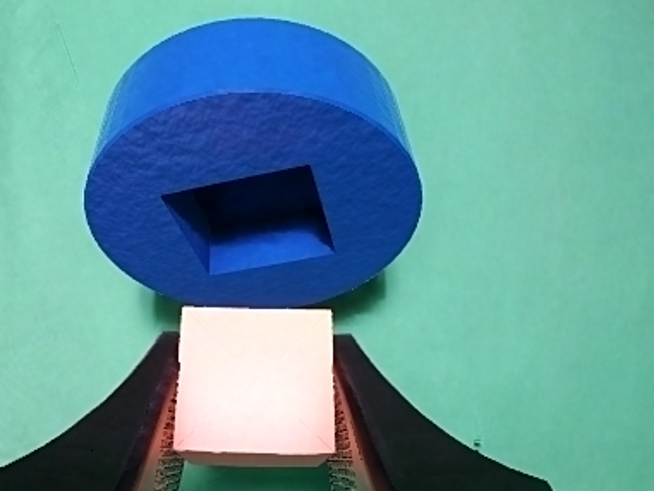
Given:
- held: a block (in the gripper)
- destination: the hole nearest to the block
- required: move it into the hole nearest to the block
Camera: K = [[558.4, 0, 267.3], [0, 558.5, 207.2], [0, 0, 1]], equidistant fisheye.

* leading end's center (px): (256, 331)
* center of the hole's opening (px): (253, 226)
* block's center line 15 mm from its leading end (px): (255, 395)
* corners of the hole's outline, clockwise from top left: (159, 195), (309, 164), (335, 253), (209, 275)
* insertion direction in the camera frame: [-0.03, -0.75, 0.66]
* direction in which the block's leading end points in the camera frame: [0.01, -0.85, 0.52]
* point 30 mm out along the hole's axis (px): (255, 331)
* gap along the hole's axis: 28.2 mm
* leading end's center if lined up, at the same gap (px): (255, 324)
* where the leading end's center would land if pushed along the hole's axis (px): (254, 234)
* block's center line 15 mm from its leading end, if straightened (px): (257, 392)
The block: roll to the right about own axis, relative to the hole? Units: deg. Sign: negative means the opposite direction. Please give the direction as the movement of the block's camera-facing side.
16
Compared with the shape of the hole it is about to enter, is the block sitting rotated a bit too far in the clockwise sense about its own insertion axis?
Yes
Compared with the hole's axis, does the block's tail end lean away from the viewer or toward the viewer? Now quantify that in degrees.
9° away
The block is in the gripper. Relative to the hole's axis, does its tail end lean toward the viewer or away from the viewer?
away
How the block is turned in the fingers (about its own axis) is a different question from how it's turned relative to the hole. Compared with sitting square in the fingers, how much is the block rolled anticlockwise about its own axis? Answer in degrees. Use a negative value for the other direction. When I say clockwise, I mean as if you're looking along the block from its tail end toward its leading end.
0
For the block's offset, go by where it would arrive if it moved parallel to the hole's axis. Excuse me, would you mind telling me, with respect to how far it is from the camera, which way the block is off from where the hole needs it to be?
Too far from the camera
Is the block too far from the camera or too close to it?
Too far from the camera, by 3.3 mm.
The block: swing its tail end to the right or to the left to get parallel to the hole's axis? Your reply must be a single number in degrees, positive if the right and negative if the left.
2
